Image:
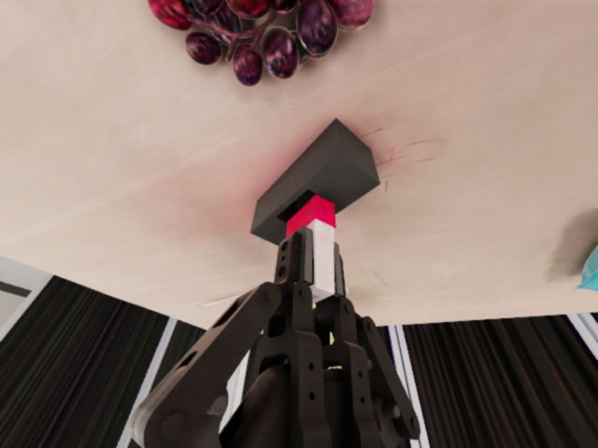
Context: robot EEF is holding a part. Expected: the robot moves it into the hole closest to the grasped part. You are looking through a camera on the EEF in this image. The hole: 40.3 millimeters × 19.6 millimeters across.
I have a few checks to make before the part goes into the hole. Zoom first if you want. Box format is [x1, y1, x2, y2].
[240, 120, 370, 250]
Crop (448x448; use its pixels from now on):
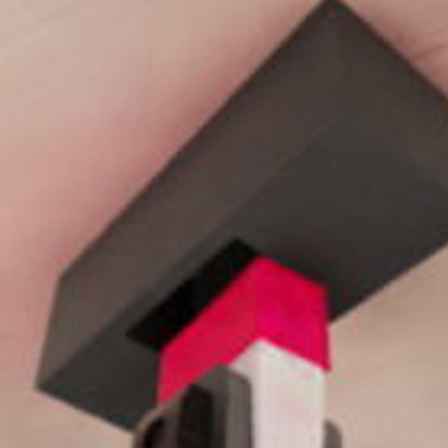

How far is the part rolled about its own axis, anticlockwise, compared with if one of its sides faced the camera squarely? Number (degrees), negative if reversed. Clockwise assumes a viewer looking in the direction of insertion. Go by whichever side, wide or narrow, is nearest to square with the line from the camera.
-35

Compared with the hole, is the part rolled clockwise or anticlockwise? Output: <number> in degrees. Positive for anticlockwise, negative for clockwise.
6

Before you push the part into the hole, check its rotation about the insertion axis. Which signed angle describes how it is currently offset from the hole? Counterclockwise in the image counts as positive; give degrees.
+6°
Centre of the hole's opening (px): (210, 309)
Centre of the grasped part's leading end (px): (240, 321)
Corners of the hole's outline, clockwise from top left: (122, 334), (235, 236), (306, 282), (189, 369)
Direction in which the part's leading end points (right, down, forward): [0.05, -0.79, 0.61]
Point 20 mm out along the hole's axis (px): (206, 381)
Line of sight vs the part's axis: 49°
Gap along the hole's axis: 3.1 mm
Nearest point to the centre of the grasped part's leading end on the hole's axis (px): (209, 320)
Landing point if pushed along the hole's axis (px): (240, 310)
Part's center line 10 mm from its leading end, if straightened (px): (239, 356)
